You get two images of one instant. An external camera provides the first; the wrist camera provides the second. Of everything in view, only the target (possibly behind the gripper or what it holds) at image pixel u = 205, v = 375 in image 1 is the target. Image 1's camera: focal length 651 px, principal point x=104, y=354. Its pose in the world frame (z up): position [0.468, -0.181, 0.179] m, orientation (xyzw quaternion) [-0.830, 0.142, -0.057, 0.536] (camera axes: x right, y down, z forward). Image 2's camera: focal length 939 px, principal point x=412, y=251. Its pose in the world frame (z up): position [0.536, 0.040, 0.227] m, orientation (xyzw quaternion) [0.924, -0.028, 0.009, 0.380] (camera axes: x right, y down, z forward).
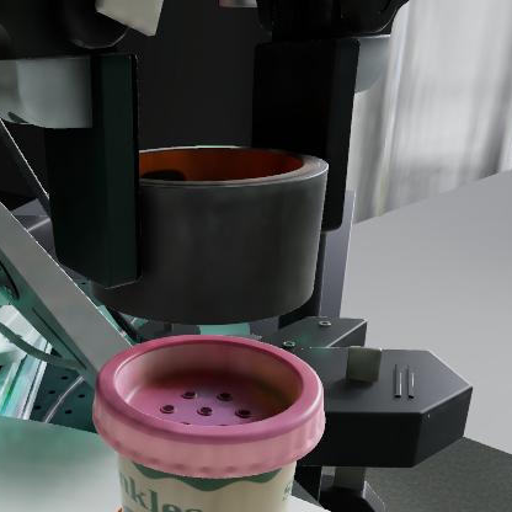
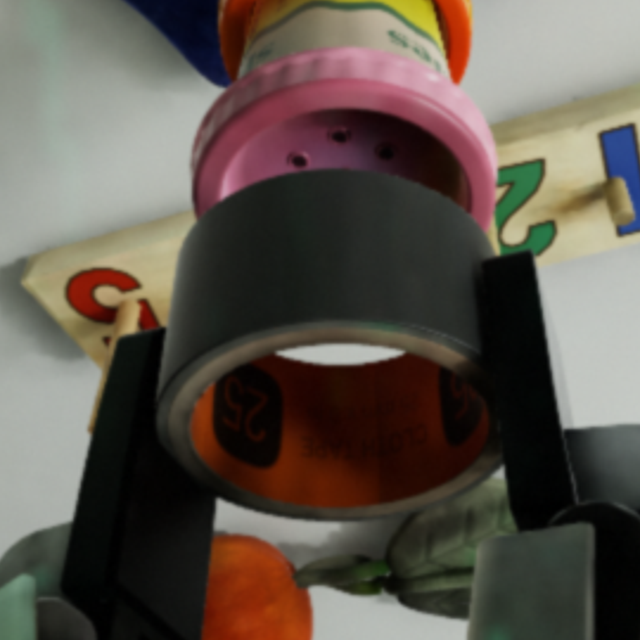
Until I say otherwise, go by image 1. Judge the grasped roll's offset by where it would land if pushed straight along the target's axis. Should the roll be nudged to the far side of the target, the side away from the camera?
No
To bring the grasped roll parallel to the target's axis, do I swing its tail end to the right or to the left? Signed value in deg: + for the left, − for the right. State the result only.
1
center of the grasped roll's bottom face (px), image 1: x=198, y=284
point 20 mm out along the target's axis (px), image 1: x=205, y=290
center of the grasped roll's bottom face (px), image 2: x=340, y=285
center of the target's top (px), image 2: x=343, y=211
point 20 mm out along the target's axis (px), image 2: x=342, y=302
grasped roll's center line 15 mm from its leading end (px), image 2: x=340, y=368
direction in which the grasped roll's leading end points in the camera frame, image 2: [-0.05, -0.72, 0.69]
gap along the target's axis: 20 mm
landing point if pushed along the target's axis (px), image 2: x=342, y=194
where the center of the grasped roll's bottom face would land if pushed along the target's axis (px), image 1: x=198, y=368
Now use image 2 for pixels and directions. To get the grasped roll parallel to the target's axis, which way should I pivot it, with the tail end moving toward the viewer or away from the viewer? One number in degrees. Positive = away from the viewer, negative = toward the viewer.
-1
